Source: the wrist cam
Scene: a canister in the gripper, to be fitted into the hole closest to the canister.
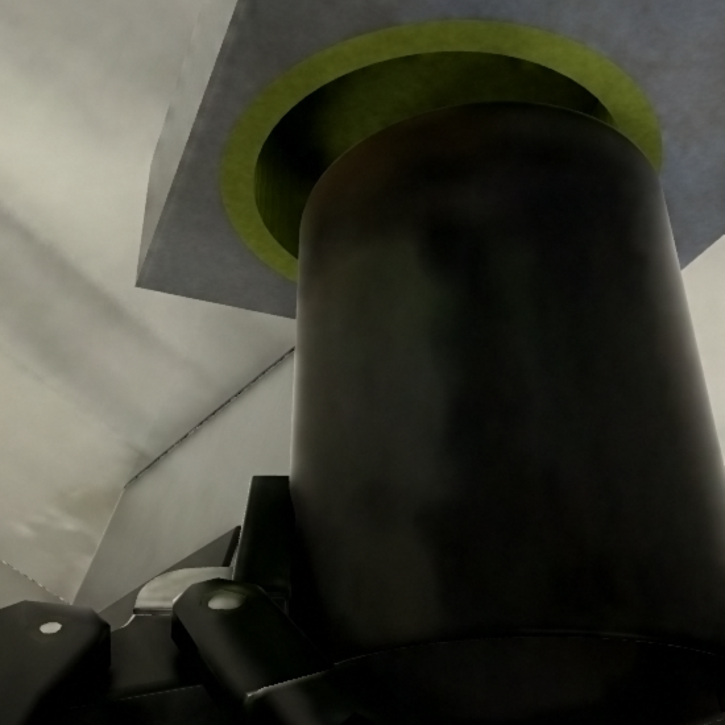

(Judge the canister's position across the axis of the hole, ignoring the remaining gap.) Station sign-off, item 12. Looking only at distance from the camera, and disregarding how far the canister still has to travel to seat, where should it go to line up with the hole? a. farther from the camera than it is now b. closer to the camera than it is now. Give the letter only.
b
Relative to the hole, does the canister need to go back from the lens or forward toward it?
Forward toward the lens, 6.0 mm.
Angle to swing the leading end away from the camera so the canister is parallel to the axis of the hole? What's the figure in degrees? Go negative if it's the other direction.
-1
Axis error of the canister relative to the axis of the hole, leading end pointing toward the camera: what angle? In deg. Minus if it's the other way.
-1
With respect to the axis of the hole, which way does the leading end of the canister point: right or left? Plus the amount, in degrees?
0°
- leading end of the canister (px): (476, 224)
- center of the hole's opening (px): (435, 191)
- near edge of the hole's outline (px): (422, 52)
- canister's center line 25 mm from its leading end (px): (486, 341)
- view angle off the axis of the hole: 51°
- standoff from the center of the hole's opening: 0.34 cm
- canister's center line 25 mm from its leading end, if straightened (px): (485, 343)
